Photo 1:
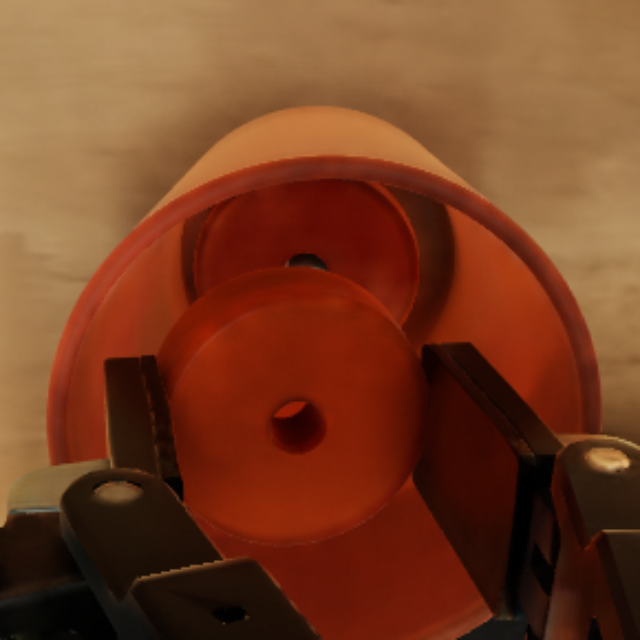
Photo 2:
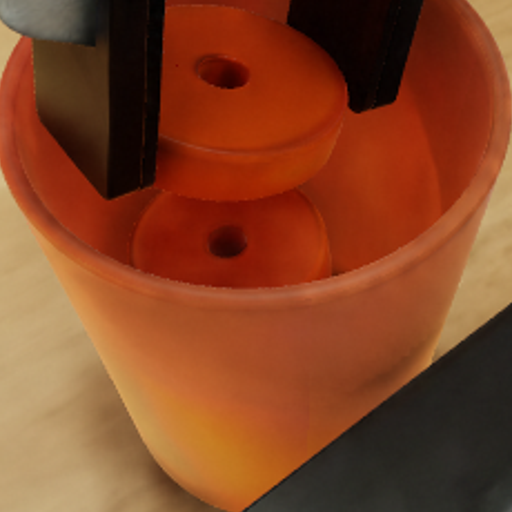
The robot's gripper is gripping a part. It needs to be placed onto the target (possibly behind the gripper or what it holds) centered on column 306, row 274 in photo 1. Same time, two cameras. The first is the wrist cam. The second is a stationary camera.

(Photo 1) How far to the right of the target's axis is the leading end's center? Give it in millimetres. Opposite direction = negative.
-3

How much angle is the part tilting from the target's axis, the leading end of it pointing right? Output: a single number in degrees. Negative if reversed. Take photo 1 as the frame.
-12

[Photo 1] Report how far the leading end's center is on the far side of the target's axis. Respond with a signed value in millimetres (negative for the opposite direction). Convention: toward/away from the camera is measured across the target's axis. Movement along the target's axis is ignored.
4

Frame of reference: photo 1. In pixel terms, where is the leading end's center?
[282, 393]

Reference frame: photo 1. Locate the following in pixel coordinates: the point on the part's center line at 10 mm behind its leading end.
[296, 423]

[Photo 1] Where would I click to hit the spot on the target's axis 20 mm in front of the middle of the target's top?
[306, 320]

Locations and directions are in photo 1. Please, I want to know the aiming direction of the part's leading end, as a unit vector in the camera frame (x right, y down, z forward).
[0.00, -0.38, 0.93]

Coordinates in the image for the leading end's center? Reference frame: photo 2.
[212, 121]

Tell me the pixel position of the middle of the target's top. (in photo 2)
[227, 240]

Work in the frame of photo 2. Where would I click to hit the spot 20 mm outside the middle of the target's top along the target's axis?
[221, 169]

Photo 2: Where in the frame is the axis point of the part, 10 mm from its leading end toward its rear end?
[219, 68]

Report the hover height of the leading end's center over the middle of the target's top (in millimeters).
37 mm

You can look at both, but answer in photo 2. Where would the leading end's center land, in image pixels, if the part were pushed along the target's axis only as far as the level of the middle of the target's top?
[225, 263]

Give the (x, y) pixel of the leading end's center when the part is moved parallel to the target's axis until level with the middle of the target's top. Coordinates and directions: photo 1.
[287, 298]
